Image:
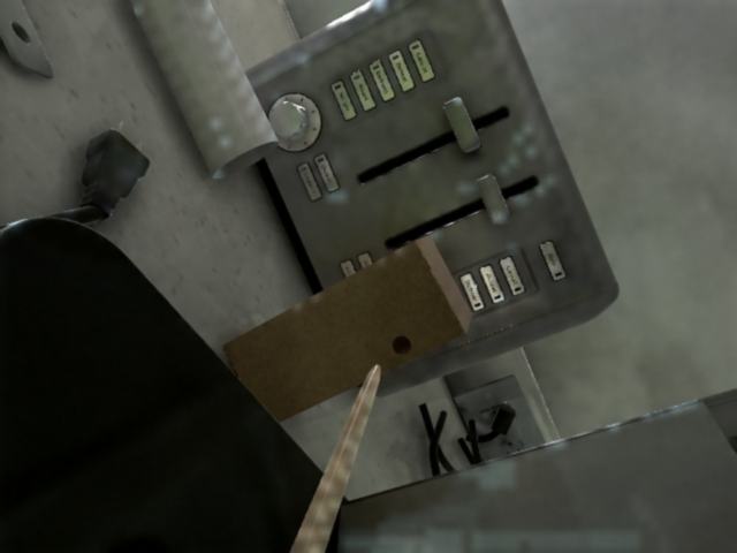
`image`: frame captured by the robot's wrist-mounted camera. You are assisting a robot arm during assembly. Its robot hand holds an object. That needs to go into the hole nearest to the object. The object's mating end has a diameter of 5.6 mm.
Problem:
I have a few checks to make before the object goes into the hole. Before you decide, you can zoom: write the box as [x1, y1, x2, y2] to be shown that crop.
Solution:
[320, 310, 440, 430]
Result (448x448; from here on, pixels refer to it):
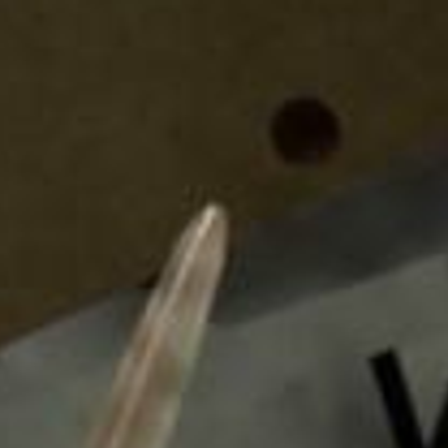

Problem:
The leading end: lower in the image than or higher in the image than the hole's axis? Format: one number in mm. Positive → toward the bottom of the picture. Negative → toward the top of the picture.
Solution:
1.7

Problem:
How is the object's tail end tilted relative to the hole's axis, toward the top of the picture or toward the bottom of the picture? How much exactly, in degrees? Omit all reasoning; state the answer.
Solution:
1° down

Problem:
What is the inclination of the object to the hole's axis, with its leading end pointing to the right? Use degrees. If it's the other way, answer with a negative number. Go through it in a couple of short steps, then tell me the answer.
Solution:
Leading end at (214, 214)
50 mm back along its center line: (143, 401)
If it were straight, that would be at (74, 383)
The difference has a component of 68.3 px to the right
At about 11.44 px/mm, that's 68.3 / 11.44 = 6.0 mm
Its tail end leans asin(6.0 / 50) = 7° that way, so its leading end points to the left
=> -7

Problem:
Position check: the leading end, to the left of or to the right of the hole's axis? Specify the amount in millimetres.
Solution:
4.0 mm left

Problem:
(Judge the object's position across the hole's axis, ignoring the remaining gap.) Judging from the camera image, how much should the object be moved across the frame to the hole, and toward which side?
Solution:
4.0 mm toward the right
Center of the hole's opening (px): (304, 132)
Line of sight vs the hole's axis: 18°
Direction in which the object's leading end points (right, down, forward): [0.13, -0.15, 0.98]
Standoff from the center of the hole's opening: 30.0 mm
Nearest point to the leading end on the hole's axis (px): (250, 201)
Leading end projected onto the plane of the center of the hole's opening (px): (272, 143)
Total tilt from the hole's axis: 7°
